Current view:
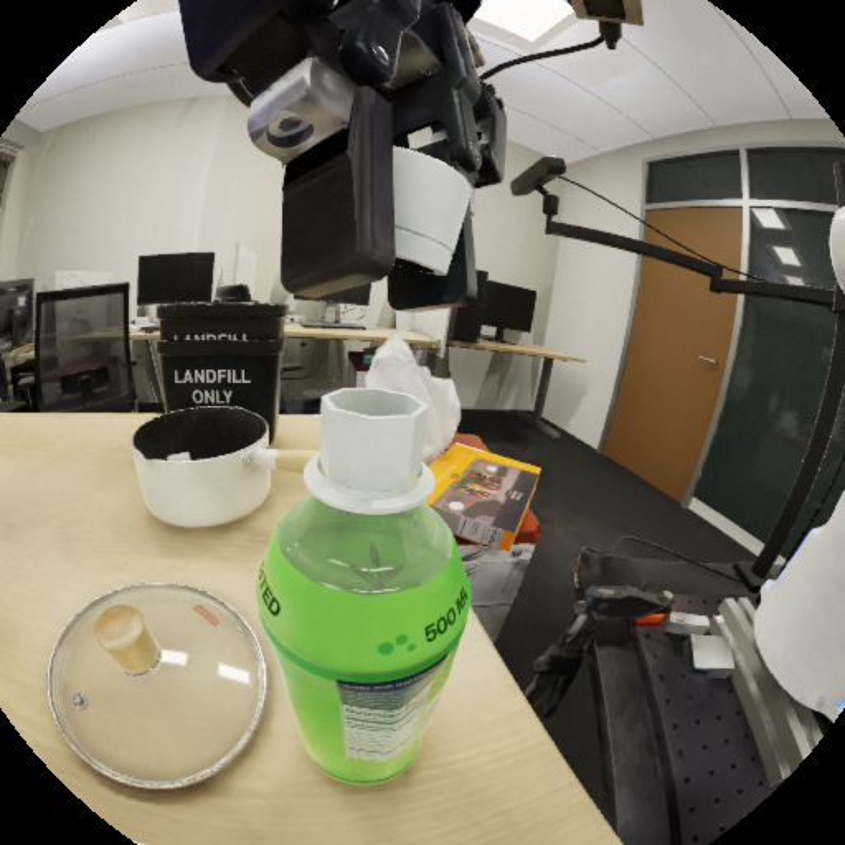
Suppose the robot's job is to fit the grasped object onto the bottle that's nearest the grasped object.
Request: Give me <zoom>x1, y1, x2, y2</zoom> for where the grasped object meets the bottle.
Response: <zoom>180, 110, 560, 490</zoom>
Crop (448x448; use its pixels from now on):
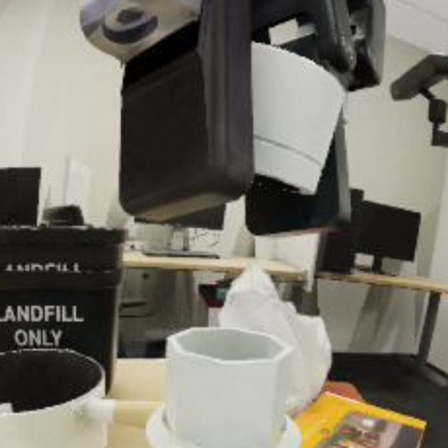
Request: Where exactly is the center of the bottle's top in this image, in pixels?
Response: (229, 342)
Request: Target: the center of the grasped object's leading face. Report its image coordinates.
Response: (234, 174)
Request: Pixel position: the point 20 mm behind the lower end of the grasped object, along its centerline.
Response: (266, 75)
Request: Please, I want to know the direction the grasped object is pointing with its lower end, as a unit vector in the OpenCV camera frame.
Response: [-0.28, 0.90, 0.33]
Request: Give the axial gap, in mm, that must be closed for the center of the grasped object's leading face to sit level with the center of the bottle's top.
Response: 32 mm
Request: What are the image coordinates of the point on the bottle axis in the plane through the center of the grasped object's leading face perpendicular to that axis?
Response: (247, 175)
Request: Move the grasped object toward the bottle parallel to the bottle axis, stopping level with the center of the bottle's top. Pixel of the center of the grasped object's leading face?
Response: (217, 341)
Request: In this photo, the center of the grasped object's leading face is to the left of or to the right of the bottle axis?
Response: left
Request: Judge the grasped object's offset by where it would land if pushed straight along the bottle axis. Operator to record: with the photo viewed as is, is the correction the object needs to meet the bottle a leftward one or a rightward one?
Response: Rightward
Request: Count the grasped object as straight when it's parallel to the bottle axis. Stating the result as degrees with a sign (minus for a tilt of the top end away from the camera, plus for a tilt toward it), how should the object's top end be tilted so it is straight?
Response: -2°
